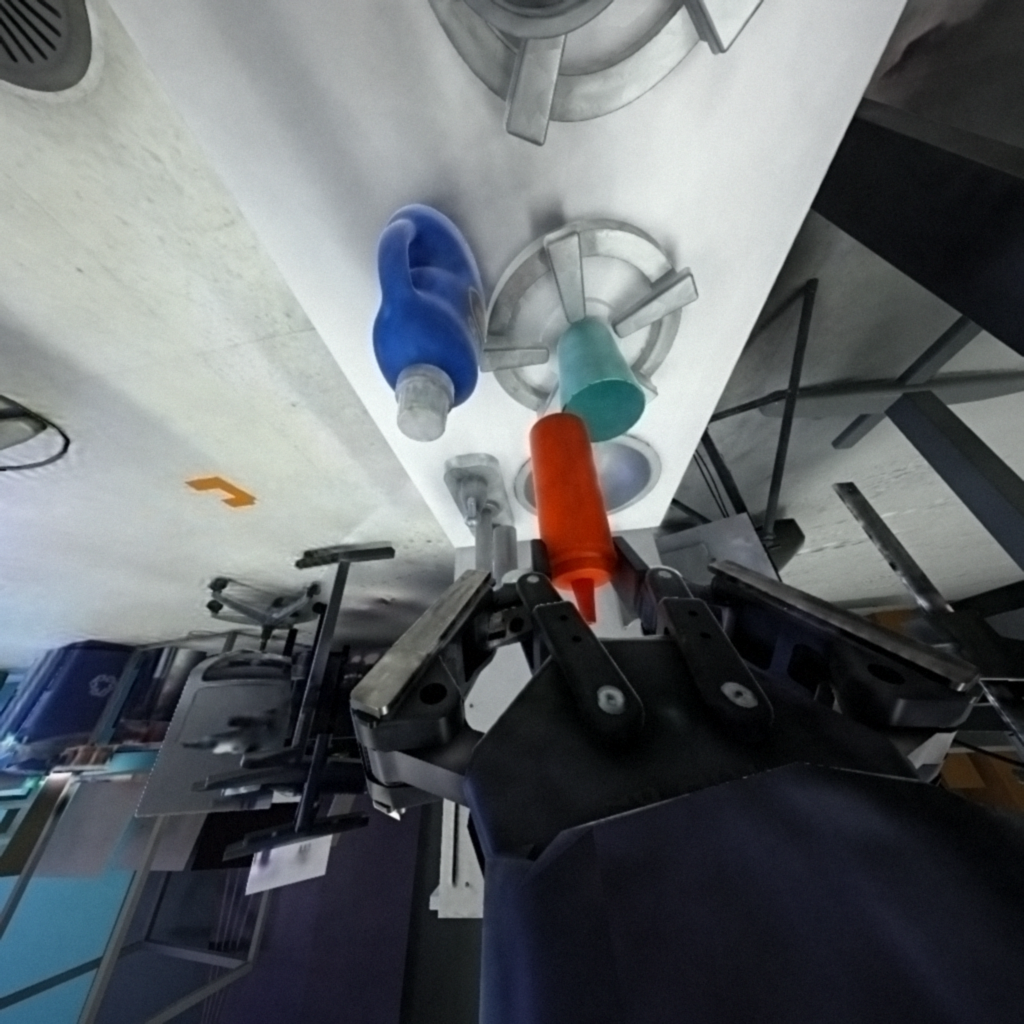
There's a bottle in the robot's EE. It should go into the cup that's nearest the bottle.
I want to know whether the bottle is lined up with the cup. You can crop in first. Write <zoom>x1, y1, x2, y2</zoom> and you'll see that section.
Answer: <zoom>420, 310, 750, 640</zoom>
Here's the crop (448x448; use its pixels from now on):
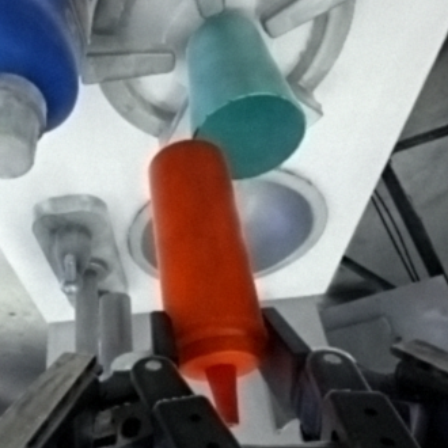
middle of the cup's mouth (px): (247, 140)
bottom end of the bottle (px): (187, 168)
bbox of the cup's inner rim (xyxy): [193, 95, 303, 178]
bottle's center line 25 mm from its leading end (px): (194, 212)
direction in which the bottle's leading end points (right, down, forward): [-0.05, -0.84, 0.54]
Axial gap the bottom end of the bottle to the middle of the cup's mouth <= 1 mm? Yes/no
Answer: no
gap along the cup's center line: 5 mm
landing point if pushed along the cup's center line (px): (185, 160)
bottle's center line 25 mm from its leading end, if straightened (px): (194, 212)
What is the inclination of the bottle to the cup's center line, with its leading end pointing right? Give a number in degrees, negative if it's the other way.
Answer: -0.3
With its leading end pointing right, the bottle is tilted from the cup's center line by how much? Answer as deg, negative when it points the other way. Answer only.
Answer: -0.3
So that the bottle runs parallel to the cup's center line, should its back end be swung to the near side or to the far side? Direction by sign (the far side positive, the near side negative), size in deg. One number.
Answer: 0.9
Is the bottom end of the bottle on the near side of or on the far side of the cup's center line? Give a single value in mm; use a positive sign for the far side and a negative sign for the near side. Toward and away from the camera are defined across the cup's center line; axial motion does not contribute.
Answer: 2
